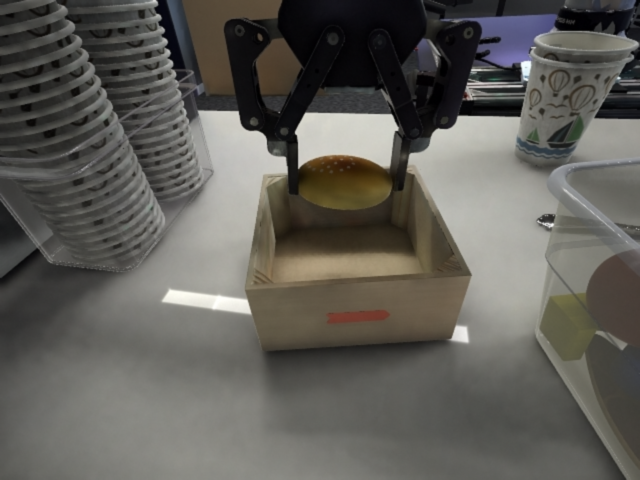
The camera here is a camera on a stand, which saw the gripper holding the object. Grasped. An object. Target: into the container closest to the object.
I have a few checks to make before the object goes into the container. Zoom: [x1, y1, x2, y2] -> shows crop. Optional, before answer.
[190, 0, 560, 370]
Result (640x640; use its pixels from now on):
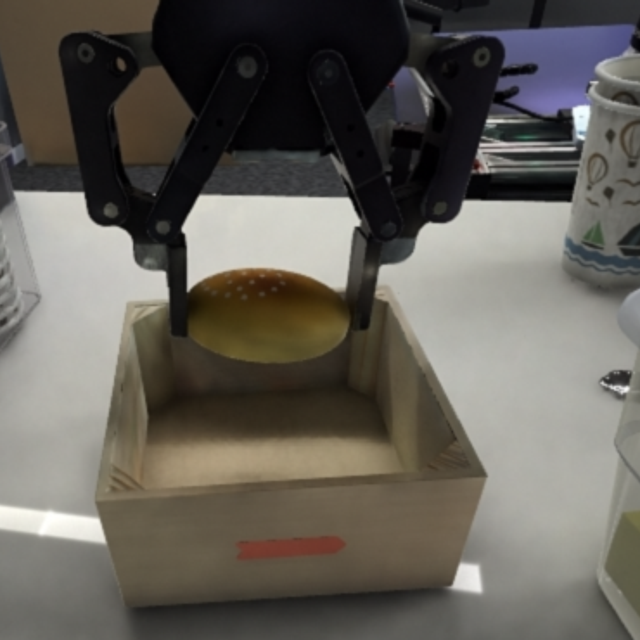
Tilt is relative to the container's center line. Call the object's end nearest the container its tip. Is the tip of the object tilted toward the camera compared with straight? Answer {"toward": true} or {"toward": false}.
{"toward": true}
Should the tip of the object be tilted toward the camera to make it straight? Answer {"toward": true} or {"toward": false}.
{"toward": false}
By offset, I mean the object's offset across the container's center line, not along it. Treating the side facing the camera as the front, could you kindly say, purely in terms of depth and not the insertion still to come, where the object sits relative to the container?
Behind it
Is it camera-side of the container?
No.
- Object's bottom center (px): (264, 324)
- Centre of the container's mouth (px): (270, 371)
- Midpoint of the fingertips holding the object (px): (265, 337)
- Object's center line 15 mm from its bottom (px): (267, 290)
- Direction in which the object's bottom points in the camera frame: [-0.03, 0.82, 0.58]
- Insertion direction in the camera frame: [0.05, 0.76, 0.65]
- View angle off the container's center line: 53°
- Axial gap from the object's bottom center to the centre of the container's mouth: 0.0140 m
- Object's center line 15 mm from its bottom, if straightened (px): (264, 292)
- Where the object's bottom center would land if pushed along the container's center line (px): (265, 351)
